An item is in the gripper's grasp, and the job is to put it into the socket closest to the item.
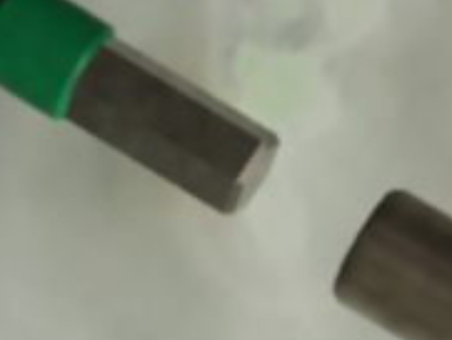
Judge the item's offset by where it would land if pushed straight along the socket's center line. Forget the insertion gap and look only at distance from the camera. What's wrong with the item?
Too close to the camera.
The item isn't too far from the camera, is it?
No, it isn't.
